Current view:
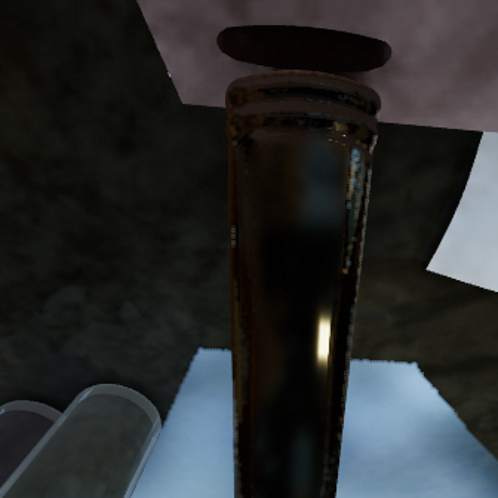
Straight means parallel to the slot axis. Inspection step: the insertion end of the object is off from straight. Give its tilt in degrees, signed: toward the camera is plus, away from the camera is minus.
-4°
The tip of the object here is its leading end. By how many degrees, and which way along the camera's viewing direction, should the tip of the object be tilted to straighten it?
4° toward the camera
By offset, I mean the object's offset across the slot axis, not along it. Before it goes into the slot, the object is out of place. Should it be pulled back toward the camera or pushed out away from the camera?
Pulled back
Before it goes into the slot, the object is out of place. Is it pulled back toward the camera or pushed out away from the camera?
Pushed out
